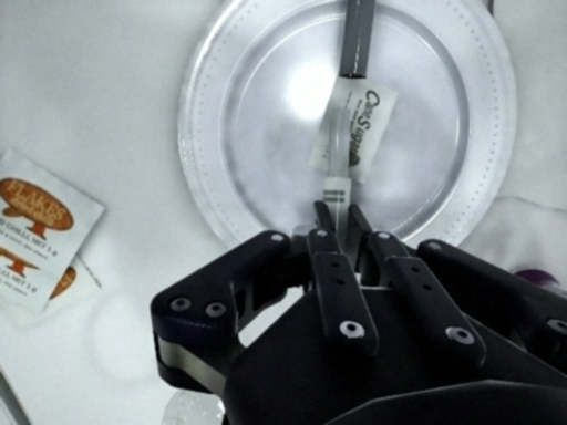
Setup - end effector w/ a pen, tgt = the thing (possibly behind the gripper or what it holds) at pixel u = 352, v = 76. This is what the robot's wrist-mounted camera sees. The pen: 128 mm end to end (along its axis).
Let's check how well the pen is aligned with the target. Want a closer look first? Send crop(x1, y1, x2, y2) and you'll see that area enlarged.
crop(280, 30, 430, 180)
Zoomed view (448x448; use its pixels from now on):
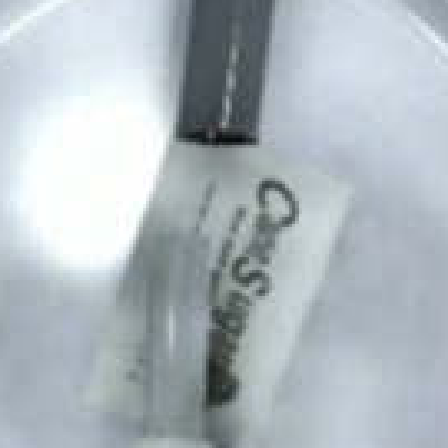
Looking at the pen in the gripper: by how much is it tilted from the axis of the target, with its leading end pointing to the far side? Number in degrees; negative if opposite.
15
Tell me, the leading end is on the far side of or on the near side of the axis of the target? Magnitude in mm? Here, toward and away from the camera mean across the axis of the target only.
Can't tell exactly from this view: probably between 14 mm to the near side and 2 mm to the far side. A closer look or another angle would help.
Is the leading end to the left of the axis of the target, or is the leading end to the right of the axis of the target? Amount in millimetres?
4 mm left
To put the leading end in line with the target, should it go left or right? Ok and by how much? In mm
4 mm right
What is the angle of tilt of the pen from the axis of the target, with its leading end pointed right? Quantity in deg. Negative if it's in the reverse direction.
-4
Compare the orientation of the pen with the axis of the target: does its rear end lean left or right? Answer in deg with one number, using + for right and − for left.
4
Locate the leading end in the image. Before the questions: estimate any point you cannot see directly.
(181, 240)
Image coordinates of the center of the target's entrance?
(216, 138)
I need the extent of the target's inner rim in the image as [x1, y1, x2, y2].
[176, 131, 256, 144]
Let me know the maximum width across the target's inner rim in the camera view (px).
80
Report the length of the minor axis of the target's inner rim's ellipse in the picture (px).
13
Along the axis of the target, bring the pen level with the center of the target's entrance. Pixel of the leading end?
(193, 134)
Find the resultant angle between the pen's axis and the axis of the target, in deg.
15
